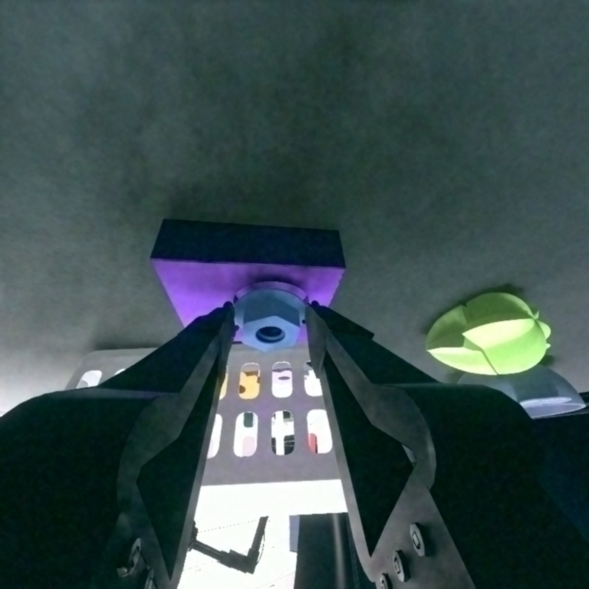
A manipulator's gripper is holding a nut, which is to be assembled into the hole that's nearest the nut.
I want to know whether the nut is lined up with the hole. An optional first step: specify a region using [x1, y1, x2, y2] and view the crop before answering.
[160, 210, 320, 370]
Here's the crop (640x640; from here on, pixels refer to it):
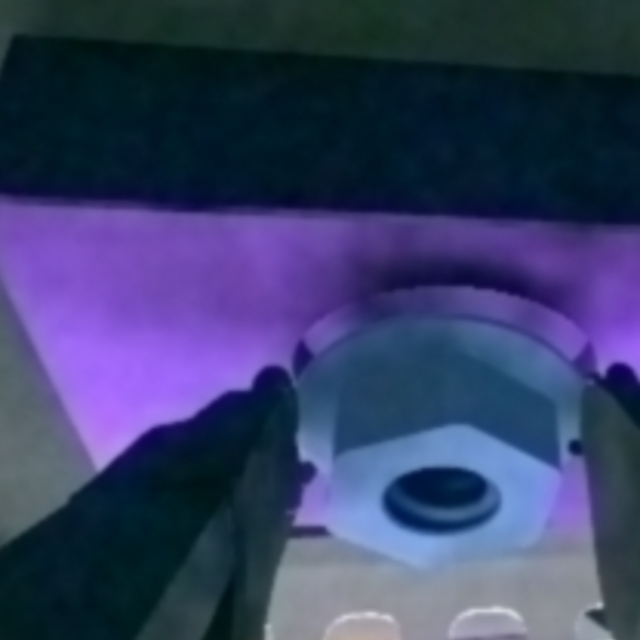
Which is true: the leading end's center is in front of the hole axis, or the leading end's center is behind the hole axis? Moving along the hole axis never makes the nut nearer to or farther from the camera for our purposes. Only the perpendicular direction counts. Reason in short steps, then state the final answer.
Leading end at (441, 412), hole at (446, 375)
Gap along the axis ≈ 10.5 mm
Pushed straight in, it lands at (442, 337)
Its miss has a component of 38.5 px toward the viewer
Scale that way ≈ 4.32 px/mm
Offset = 38.5 / 4.32 = 8.9 mm
So: In front
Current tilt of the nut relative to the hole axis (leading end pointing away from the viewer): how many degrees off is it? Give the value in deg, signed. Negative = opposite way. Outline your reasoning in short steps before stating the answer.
If it were straight, the nut would be seen about 61° from end-on
It's seen about 51° from end-on
Its back end leans 61 - 51 = 10° toward the viewer, so its leading end points away from the viewer
So: +10
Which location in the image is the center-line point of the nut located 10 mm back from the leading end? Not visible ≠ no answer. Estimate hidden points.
(441, 484)
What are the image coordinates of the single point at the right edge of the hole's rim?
(596, 376)
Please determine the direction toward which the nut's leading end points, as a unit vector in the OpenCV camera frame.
[-0.06, -0.72, 0.69]
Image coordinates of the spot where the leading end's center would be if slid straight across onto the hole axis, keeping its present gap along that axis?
(446, 448)
